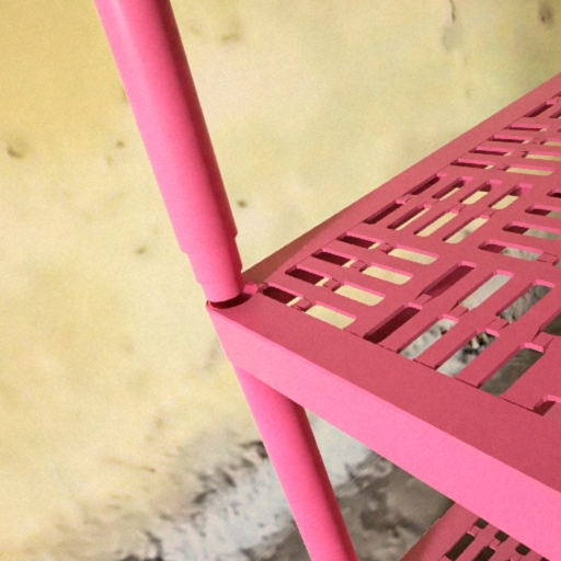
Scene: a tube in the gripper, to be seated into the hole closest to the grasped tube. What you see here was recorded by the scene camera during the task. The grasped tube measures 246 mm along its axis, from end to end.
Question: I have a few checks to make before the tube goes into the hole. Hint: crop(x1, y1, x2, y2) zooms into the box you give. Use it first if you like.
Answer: crop(110, 130, 310, 330)
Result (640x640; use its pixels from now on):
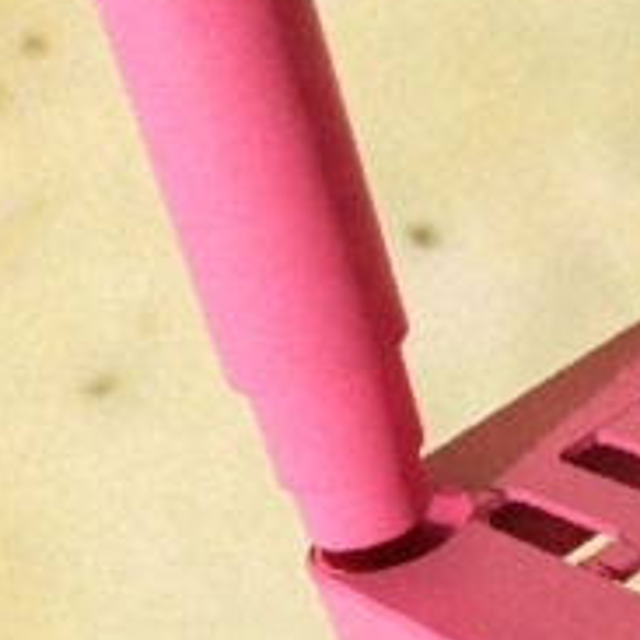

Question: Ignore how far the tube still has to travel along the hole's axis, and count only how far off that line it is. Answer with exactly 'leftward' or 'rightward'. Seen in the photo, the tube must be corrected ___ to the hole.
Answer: rightward

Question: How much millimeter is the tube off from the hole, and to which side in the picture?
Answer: 3 mm to the left

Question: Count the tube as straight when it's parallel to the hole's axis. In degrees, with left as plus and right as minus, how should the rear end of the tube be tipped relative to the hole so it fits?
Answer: +3°

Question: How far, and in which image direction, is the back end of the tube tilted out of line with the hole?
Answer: 3° to the right

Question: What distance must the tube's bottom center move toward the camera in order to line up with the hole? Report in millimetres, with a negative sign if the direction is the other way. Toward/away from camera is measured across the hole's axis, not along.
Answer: 0

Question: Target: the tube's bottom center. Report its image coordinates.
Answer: (367, 513)

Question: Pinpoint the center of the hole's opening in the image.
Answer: (395, 528)

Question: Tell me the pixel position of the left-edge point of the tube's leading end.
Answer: (303, 534)

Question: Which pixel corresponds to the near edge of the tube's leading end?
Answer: (379, 543)

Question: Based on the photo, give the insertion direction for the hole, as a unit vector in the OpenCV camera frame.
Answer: [0.28, 0.84, 0.47]

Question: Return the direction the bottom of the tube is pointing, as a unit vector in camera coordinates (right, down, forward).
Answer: [0.23, 0.85, 0.47]

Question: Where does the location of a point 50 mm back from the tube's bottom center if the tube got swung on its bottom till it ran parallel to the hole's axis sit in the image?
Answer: (235, 171)

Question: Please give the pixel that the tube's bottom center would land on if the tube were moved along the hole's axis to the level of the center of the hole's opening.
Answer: (376, 536)
